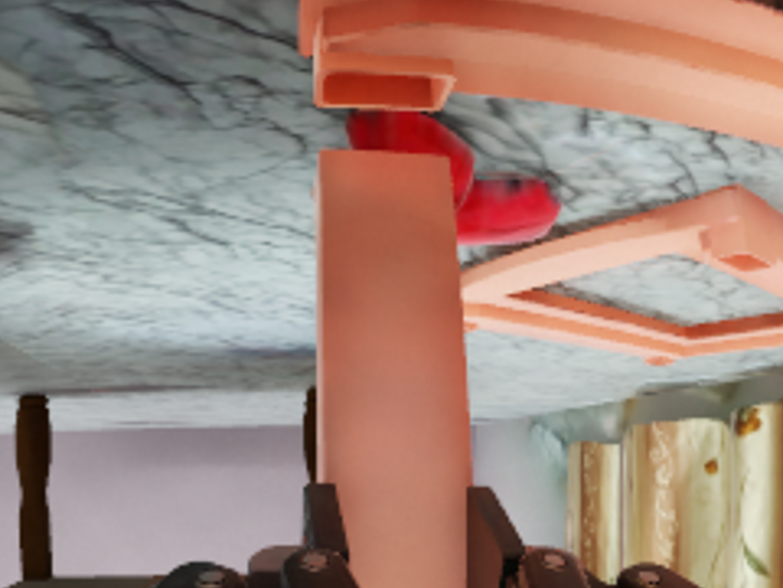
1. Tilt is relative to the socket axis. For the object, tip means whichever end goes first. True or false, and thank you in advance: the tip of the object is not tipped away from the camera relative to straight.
False
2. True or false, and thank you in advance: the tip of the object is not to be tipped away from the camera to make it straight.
True
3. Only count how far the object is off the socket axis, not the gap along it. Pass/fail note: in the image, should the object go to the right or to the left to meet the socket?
To the right
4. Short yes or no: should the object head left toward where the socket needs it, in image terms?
No
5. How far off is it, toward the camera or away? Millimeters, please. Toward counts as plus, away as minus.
+7 mm
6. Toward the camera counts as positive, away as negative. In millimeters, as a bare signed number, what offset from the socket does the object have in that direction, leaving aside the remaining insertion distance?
7
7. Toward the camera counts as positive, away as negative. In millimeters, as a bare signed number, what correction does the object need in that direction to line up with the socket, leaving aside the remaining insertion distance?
-7
